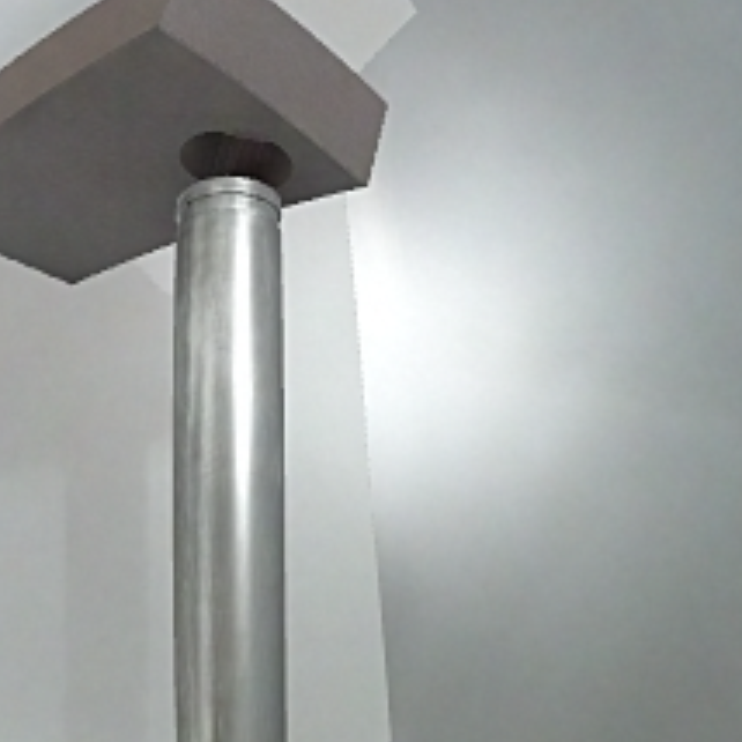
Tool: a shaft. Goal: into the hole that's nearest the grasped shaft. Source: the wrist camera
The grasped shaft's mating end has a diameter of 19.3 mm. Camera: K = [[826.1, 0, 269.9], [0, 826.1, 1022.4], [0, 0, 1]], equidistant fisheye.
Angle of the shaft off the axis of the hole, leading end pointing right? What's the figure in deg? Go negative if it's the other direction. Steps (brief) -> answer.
Leading end at [228, 200]
50 mm back along its center line: [228, 416]
If it were straight, that would be at [172, 413]
The difference has a component of 55.5 px right
At about 5.72 px/mm, that's 55.5 / 5.72 = 9.7 mm
Its rear end leans asin(9.7 / 50) = 11° that way, so its leading end points left
Final answer: -11
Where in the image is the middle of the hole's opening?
[235, 162]
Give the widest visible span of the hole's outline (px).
115 px
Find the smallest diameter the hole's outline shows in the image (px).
60 px
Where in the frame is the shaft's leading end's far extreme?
[221, 225]
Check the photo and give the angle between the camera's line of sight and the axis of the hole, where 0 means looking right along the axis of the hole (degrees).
52°
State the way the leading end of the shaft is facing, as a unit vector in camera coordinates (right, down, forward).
[-0.01, -0.93, -0.36]
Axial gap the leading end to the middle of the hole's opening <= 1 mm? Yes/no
no
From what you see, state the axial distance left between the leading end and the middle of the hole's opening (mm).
9.5 mm
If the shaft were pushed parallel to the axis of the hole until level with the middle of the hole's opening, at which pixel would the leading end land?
[239, 167]
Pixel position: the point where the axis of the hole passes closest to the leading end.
[225, 196]
